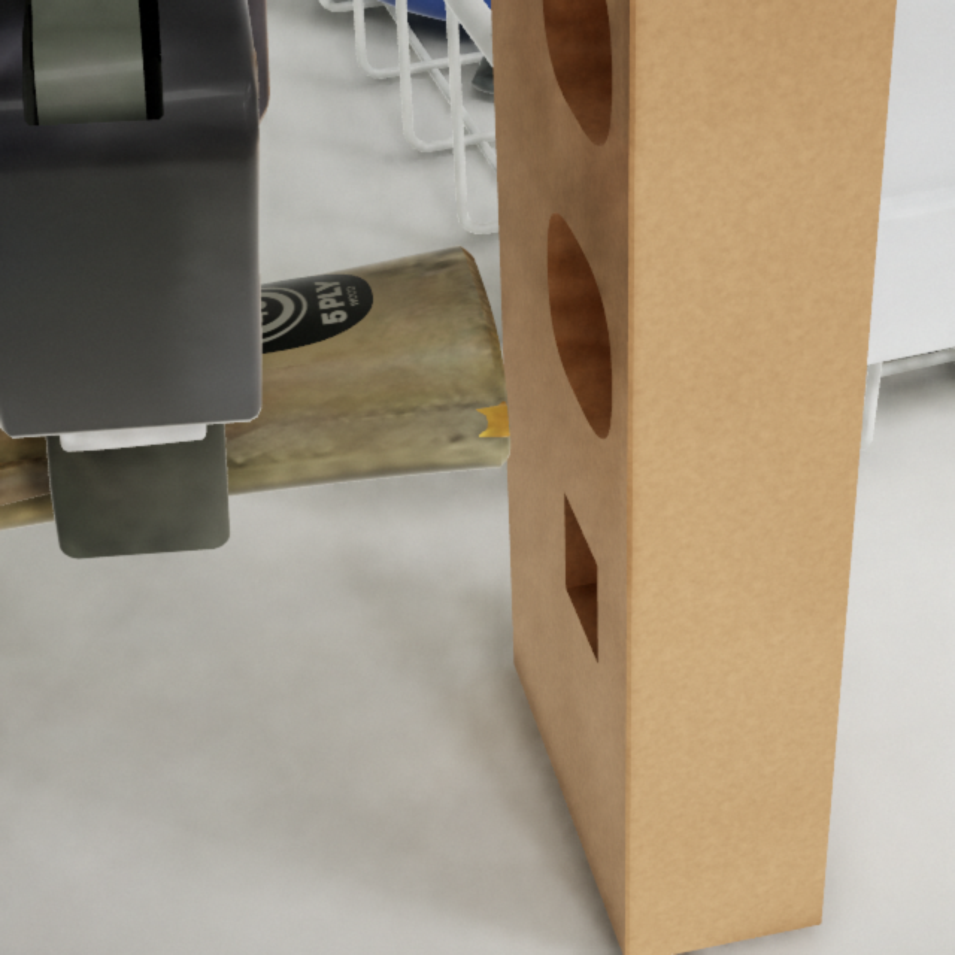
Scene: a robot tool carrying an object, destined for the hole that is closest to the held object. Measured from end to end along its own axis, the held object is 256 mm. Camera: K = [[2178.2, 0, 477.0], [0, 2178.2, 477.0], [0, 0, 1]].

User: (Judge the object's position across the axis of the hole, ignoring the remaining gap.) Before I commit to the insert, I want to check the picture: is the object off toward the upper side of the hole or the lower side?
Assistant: It's off toward the lower side in the picture.
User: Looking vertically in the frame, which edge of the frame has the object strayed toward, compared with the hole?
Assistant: The bottom edge
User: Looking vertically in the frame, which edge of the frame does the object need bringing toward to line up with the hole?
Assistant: The top edge
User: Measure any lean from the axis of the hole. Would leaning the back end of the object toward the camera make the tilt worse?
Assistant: No
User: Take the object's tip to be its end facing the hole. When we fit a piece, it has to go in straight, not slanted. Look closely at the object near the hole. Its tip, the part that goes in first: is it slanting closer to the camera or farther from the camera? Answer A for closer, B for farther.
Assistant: A
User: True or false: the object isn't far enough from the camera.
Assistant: True
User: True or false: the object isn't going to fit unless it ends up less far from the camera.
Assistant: False
